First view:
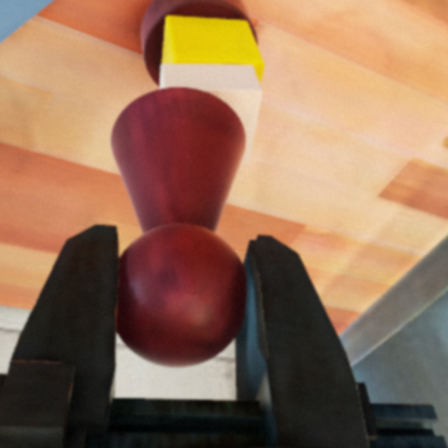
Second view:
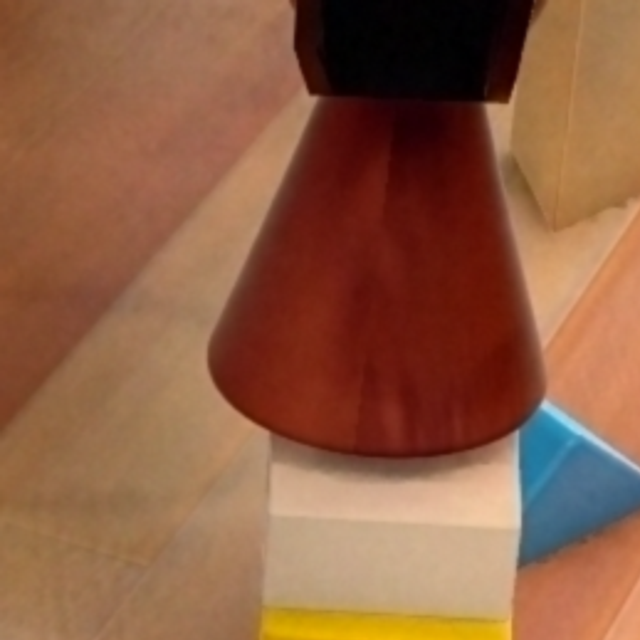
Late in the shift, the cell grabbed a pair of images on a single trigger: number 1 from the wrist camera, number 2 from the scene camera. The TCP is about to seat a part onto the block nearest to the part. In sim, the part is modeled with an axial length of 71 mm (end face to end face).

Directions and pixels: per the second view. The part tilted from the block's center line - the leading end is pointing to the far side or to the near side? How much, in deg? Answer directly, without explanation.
6° to the near side
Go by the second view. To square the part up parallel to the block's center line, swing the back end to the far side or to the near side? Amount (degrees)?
6° to the near side
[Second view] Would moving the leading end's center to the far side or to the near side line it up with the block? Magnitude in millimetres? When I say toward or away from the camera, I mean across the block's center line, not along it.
9 mm to the near side
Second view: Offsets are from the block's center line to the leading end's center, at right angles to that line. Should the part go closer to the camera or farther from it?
Closer
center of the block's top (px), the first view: (210, 130)
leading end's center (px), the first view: (179, 141)
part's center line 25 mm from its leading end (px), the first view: (179, 201)
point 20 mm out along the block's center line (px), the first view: (221, 175)
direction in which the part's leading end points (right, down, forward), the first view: [-0.07, -0.69, 0.72]
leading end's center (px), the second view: (377, 376)
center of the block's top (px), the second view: (395, 442)
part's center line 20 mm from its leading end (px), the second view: (391, 223)
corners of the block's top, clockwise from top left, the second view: (272, 362), (517, 378), (523, 527), (265, 511)
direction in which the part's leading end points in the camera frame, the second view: [-0.13, 0.86, 0.50]
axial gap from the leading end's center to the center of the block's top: 2 mm
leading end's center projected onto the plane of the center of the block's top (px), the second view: (375, 393)
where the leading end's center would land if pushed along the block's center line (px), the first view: (178, 136)
